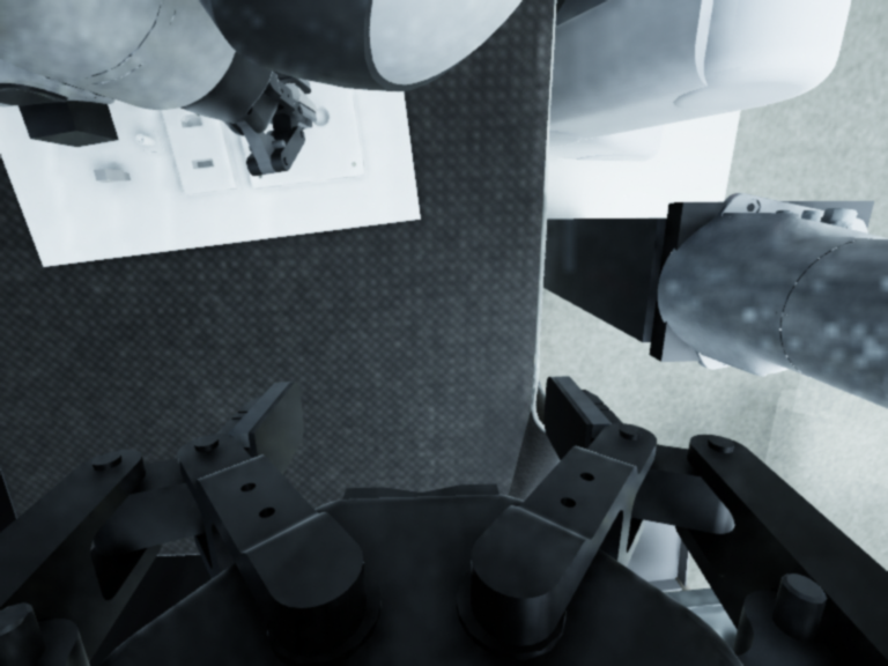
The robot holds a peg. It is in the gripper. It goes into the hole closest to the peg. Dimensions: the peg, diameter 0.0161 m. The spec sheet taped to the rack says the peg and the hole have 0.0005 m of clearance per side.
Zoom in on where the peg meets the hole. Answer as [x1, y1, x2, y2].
[250, 50, 370, 170]
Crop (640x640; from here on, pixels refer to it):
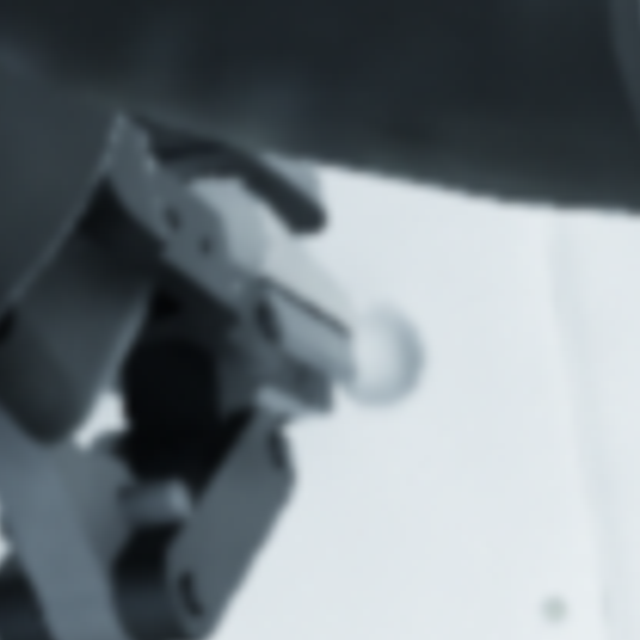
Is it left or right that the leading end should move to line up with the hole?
Right
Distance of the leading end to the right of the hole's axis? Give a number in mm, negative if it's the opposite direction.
-6
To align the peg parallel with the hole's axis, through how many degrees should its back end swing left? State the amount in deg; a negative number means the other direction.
-1
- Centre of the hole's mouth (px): (372,352)
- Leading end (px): (311,325)
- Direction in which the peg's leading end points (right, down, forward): [-0.04, -0.25, 0.97]
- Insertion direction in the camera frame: [-0.05, -0.26, 0.96]
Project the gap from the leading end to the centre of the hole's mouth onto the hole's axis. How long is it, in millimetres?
Can't tell exactly from this far: roughly 10 to 57 mm. A closer look would settle it.
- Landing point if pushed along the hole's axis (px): (339,352)
